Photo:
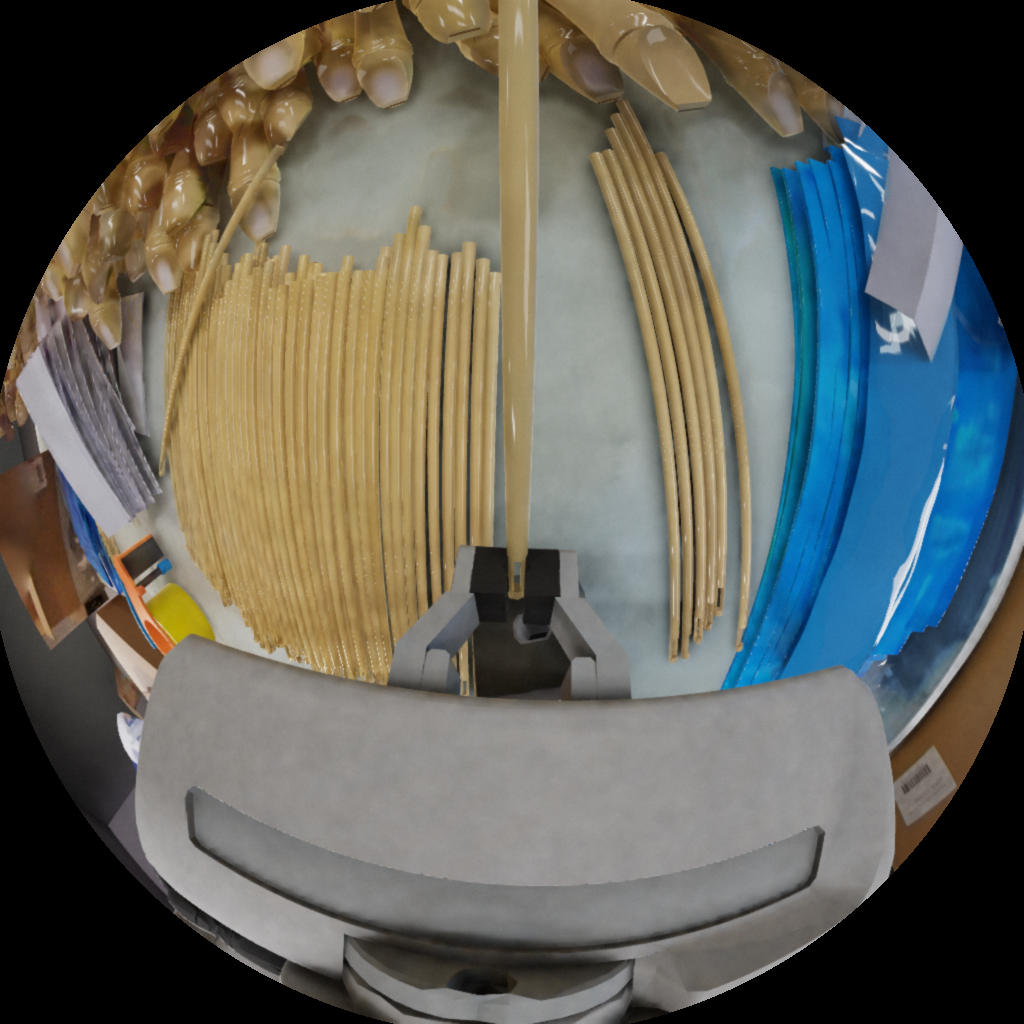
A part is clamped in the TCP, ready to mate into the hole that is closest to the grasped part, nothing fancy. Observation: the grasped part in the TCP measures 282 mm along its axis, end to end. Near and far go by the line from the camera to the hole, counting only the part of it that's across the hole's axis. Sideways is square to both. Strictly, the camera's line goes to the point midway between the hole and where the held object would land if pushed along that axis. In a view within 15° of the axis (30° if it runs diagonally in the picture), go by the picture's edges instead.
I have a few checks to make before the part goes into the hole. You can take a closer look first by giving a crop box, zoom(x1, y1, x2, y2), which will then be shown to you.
zoom(460, 520, 600, 660)
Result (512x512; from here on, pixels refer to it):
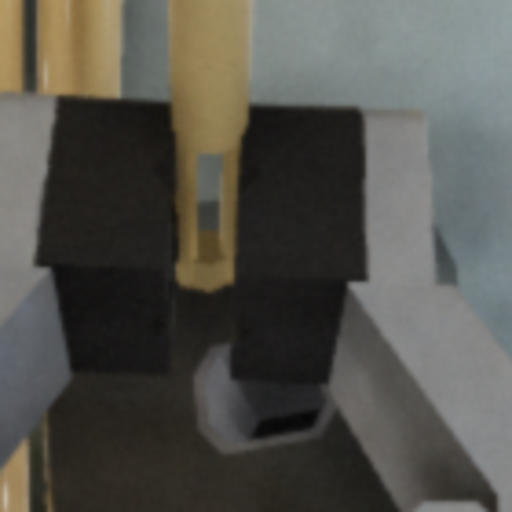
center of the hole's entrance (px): (264, 391)
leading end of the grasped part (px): (207, 274)
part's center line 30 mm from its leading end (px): (210, 55)
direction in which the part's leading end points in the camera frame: [0.00, 0.71, 0.71]
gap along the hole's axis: 15.4 mm
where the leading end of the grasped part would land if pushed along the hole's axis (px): (241, 336)
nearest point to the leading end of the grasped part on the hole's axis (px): (232, 334)
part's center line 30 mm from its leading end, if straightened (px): (114, 102)
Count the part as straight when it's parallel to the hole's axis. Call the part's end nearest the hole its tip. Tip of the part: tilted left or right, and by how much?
Left by 15.0°
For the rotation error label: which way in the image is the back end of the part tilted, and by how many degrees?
Right, 15.0°
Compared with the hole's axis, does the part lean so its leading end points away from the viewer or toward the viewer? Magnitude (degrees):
toward, 0.7°
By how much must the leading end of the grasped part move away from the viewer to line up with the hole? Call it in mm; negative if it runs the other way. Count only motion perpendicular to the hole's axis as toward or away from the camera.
-6.5
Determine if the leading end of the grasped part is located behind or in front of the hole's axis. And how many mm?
behind, 6.5 mm
